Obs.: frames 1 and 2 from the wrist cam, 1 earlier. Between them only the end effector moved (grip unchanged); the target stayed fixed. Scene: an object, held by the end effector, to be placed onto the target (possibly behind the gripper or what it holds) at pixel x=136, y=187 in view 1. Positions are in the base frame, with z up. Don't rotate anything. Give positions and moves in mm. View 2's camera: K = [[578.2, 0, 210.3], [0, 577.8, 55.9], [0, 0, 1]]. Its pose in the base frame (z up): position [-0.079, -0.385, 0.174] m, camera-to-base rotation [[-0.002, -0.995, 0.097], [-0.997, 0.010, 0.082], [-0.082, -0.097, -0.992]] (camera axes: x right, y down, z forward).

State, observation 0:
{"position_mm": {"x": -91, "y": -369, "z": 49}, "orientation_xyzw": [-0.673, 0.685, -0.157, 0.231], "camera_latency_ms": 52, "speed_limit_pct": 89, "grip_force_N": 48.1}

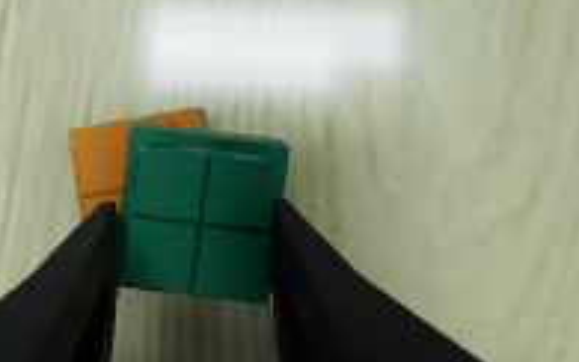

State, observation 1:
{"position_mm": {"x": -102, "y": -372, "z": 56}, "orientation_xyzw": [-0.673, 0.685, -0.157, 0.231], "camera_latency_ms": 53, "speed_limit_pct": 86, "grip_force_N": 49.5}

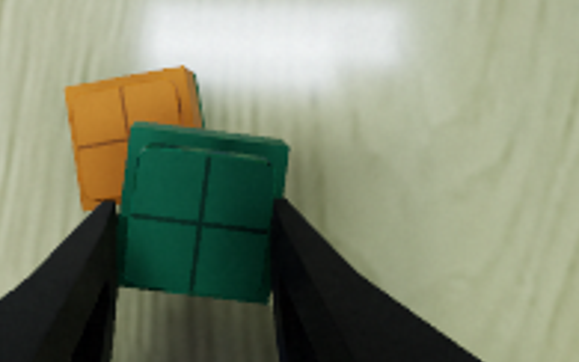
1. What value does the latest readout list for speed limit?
86%

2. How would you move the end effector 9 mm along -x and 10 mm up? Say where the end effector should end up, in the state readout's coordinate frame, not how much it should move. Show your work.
Now at {"x": -102, "y": -372, "z": 56}
Move by {"x": -9, "y": 0, "z": 10}
x: -102 - 9 = -111
y: -372 + 0 = -372
z: 56 + 10 = 66
Answer: {"x": -111, "y": -372, "z": 66}
